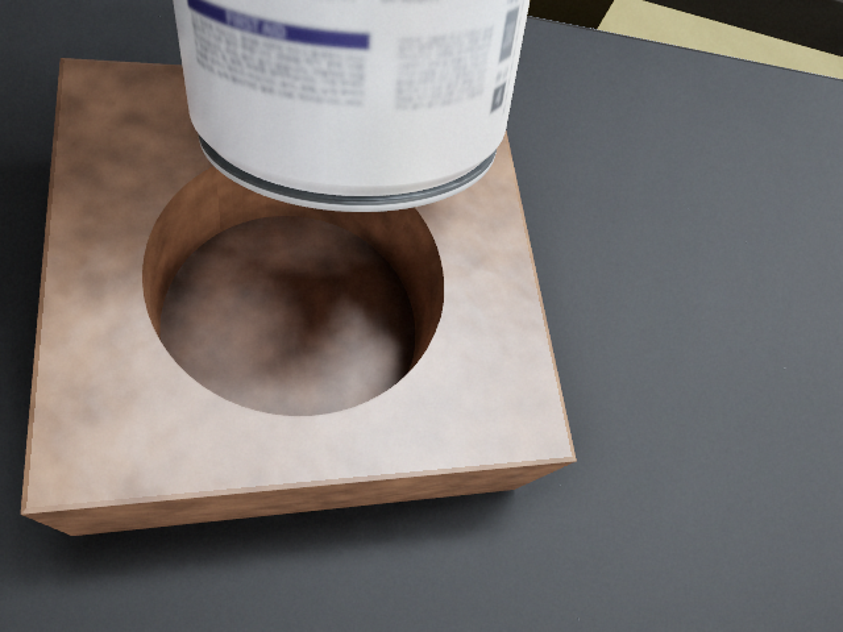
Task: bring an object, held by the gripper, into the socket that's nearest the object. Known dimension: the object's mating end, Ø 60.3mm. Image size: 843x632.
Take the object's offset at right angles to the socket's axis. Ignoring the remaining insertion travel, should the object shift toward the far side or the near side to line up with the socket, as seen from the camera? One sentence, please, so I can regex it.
It should shift toward the near side.

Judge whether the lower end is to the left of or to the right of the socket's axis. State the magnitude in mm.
right, 5 mm

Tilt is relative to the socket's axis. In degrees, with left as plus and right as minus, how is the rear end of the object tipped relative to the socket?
+9°

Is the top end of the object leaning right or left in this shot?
Left.

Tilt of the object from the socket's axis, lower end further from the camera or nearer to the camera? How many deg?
nearer, 24°

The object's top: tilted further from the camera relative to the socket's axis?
yes

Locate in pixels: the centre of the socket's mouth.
[301, 271]

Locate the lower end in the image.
[351, 133]

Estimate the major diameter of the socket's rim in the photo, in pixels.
303 px

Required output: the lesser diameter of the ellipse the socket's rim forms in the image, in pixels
266 px

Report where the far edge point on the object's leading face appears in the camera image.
[369, 76]

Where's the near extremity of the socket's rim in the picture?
[273, 414]

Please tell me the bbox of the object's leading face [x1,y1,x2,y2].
[199, 74, 496, 214]

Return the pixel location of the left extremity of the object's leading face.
[202, 121]

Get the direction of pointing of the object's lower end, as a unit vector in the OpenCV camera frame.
[-0.09, 0.75, 0.66]

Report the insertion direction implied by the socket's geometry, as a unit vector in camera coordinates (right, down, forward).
[-0.22, 0.39, 0.89]

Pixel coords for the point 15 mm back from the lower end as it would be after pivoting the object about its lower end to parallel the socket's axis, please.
[362, 80]

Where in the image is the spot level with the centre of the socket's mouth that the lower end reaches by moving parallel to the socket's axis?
[340, 182]
